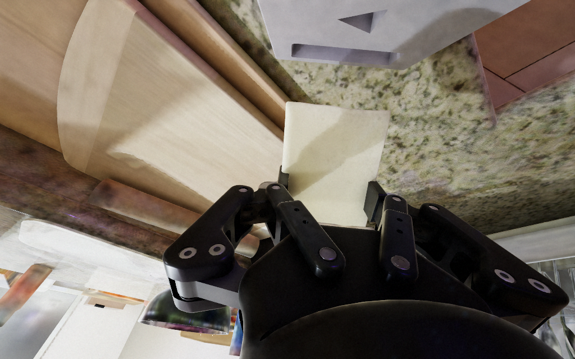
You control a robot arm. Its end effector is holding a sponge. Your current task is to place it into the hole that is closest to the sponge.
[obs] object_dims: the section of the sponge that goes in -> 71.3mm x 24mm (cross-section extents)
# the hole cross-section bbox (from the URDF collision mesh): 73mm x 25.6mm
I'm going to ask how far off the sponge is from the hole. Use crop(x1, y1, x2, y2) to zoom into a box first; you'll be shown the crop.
crop(260, 40, 540, 320)
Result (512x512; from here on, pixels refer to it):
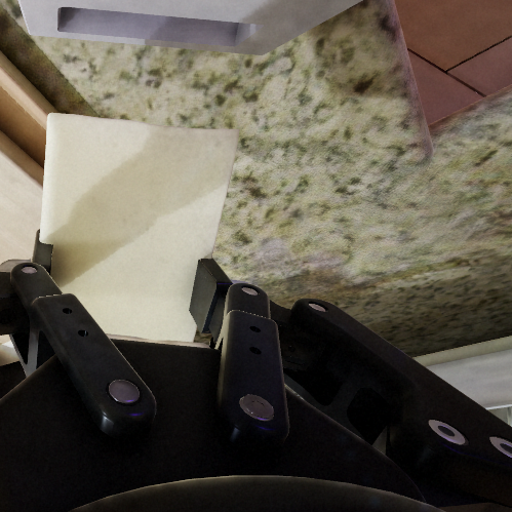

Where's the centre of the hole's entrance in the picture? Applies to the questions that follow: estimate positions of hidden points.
[152, 28]

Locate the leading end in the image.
[138, 122]

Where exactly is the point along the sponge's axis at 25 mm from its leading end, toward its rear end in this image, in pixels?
[129, 187]

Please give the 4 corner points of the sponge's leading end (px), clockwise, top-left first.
[47, 111], [242, 128], [216, 132], [50, 118]

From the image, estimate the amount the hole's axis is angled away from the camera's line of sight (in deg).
72

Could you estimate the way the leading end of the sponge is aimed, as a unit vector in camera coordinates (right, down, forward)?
[0.09, -0.96, -0.27]

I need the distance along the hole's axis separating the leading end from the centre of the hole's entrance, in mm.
34

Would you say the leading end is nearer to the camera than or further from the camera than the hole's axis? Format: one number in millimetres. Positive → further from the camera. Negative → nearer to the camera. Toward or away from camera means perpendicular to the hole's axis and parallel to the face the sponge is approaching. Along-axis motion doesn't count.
-5

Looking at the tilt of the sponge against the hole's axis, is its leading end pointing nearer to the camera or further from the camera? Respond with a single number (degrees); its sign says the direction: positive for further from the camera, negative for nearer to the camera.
-1

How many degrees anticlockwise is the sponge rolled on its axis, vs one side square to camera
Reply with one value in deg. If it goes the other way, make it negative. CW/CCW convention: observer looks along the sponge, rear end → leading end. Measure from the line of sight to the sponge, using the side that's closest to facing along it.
-10
